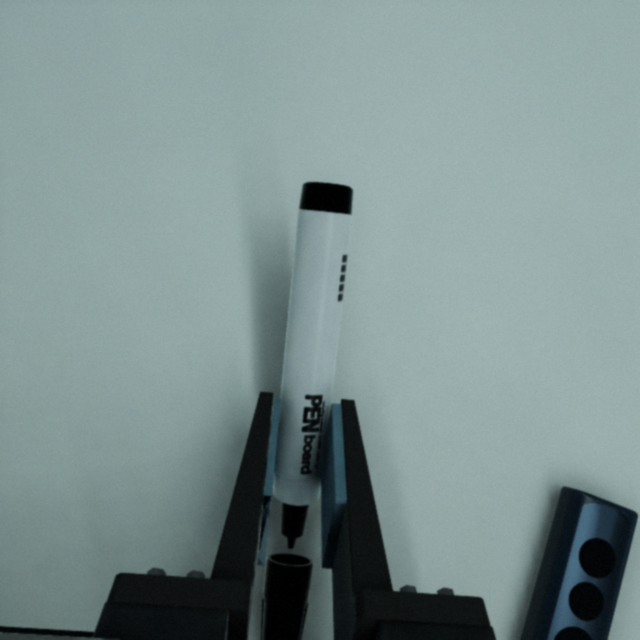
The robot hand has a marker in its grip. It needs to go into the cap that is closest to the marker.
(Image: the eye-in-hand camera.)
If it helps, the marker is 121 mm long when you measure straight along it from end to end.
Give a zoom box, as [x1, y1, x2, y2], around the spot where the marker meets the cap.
[240, 440, 370, 570]
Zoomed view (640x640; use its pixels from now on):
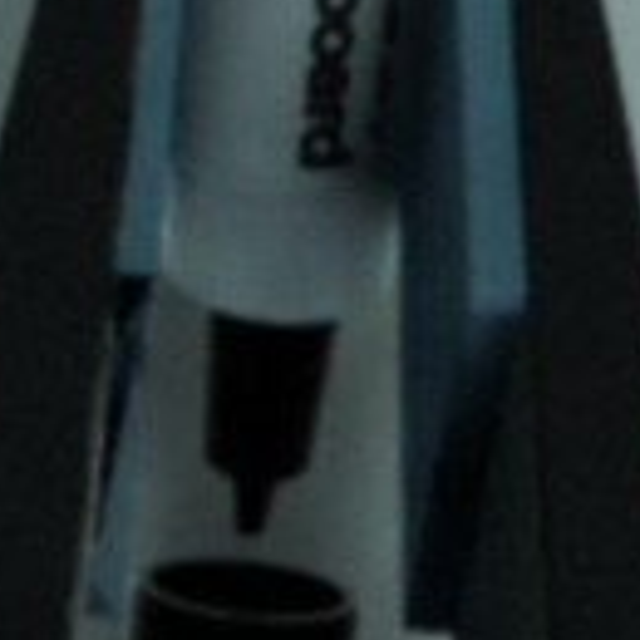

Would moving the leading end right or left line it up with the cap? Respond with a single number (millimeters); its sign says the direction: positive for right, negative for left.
0.3

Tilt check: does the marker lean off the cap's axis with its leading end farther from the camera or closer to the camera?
farther

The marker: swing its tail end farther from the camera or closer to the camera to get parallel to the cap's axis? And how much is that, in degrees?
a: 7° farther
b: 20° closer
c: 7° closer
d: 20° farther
d

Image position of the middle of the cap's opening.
x=247, y=587

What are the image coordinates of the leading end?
x=249, y=527

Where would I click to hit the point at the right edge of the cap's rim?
x=344, y=598

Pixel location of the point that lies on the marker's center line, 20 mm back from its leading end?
x=276, y=262

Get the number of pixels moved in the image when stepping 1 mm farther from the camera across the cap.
3.9

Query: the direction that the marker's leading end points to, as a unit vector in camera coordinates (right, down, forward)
[-0.10, 0.98, 0.18]

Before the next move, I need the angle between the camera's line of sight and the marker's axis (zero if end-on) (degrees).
56

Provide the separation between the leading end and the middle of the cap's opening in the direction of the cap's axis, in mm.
3.9

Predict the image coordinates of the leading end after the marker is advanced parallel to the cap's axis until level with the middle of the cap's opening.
x=242, y=587
